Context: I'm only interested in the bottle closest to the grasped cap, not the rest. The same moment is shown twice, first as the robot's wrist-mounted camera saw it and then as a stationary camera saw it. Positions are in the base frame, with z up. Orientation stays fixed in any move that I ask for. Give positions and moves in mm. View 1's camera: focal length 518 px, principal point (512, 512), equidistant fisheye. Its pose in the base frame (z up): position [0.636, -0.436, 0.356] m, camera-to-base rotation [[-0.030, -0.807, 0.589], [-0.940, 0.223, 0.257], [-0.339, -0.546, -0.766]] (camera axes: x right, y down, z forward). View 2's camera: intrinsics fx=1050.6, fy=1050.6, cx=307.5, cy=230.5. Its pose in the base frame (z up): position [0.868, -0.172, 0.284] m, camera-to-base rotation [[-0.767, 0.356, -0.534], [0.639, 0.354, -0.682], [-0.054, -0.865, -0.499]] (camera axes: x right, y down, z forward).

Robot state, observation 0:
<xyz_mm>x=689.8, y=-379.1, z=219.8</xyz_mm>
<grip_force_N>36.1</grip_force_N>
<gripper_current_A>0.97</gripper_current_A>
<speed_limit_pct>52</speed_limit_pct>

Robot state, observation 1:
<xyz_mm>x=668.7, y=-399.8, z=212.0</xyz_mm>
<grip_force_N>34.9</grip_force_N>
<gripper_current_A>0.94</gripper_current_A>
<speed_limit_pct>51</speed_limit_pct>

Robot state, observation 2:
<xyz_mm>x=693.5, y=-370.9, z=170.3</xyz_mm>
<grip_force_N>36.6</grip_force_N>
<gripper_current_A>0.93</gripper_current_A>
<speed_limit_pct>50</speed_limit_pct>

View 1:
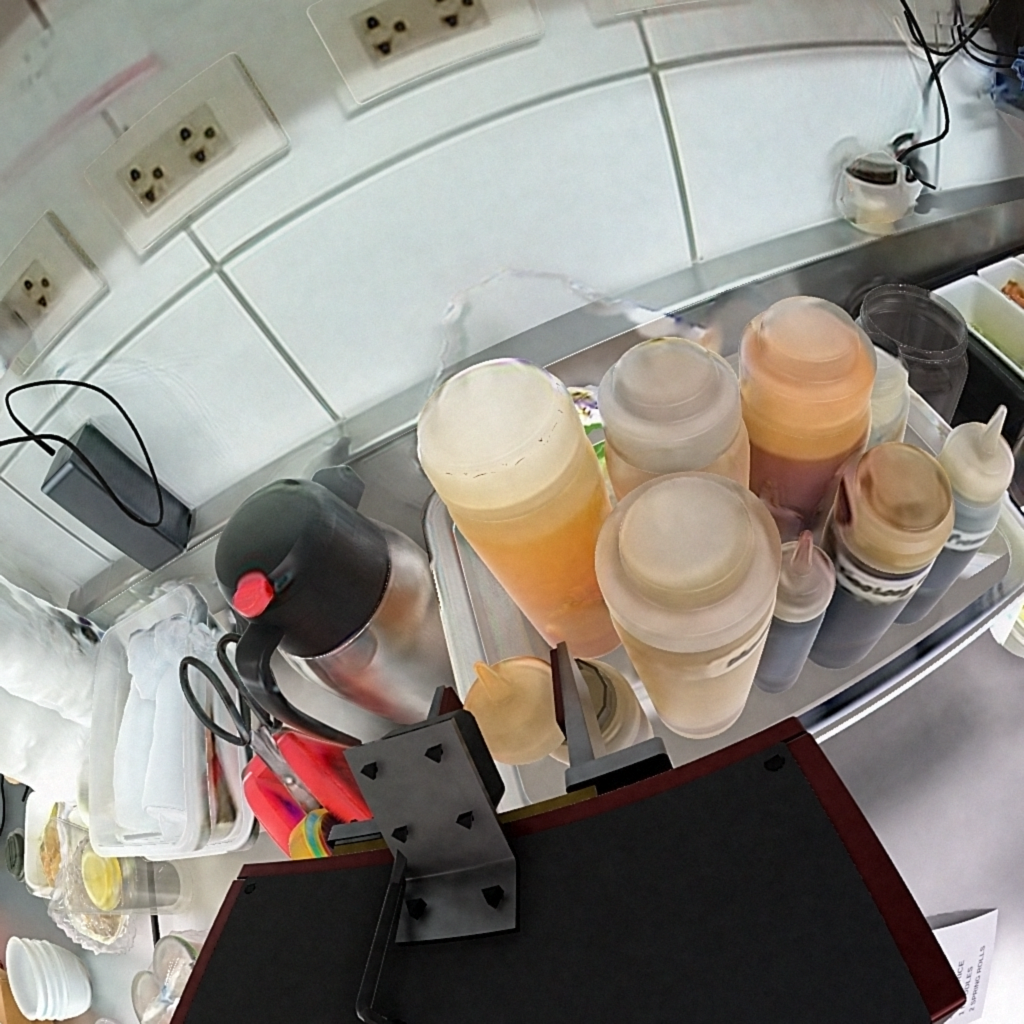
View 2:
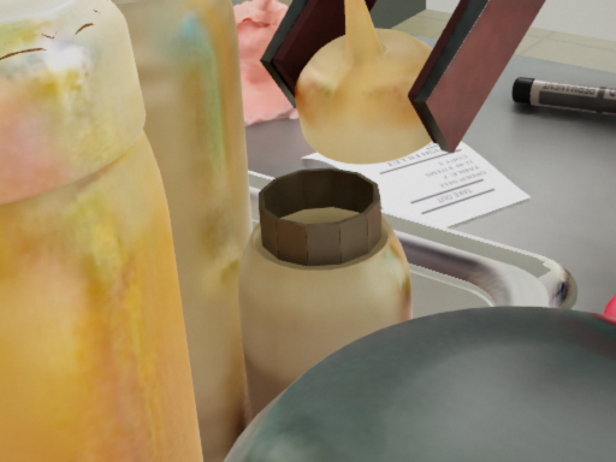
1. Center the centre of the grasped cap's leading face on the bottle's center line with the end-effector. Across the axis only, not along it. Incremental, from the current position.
x=13.0, y=-11.4, z=0.0

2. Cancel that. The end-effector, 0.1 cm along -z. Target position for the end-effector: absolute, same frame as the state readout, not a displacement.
x=693.5, y=-370.9, z=169.3

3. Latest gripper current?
0.93 A
